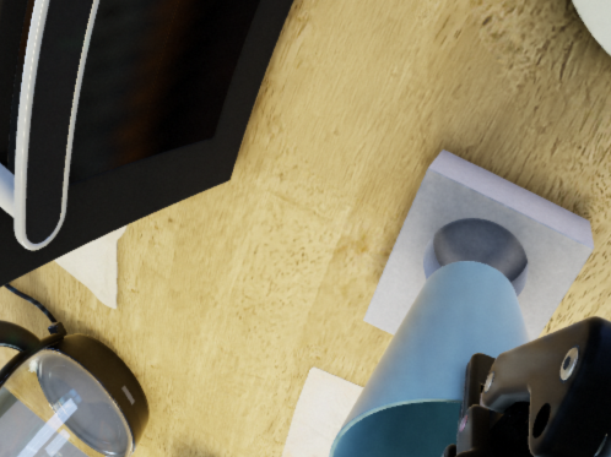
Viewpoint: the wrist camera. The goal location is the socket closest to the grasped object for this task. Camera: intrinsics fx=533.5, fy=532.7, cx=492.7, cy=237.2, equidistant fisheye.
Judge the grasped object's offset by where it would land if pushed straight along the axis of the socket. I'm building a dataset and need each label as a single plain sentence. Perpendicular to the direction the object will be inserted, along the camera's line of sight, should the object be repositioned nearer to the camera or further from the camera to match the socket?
It should be repositioned nearer to the camera.
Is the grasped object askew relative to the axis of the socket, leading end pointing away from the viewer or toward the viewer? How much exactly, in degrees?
0 degrees
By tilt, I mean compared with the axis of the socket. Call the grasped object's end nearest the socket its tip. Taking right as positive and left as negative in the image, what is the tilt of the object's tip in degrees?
-5°
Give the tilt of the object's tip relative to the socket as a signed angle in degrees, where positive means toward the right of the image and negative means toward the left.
-5°
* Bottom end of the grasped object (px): [468, 302]
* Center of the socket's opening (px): [475, 267]
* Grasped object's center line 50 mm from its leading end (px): [462, 358]
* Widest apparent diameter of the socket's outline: 106 px
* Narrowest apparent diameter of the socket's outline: 93 px
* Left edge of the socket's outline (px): [424, 252]
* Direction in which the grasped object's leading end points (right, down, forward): [0.02, -0.42, 0.91]
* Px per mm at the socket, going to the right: 1.7
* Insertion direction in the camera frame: [0.10, -0.40, 0.91]
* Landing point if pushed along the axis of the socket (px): [474, 282]
